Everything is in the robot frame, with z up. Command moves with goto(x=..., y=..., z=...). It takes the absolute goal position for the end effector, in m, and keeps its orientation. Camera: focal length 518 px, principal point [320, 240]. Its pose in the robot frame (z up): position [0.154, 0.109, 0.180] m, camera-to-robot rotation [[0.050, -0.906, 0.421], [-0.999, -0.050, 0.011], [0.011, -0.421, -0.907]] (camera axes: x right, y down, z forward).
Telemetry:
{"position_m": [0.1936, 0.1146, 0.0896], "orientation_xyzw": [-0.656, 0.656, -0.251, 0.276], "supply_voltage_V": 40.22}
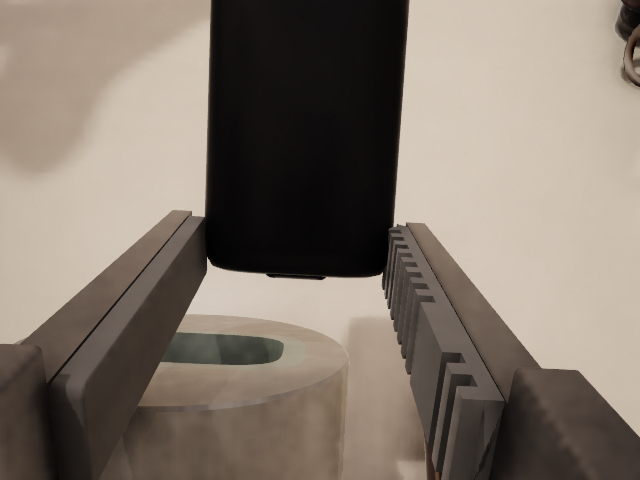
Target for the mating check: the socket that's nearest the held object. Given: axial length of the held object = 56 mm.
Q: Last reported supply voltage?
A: 40.22 V

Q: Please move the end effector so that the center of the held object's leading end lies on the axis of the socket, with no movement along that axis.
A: goto(x=0.1933, y=0.1361, z=0.0901)
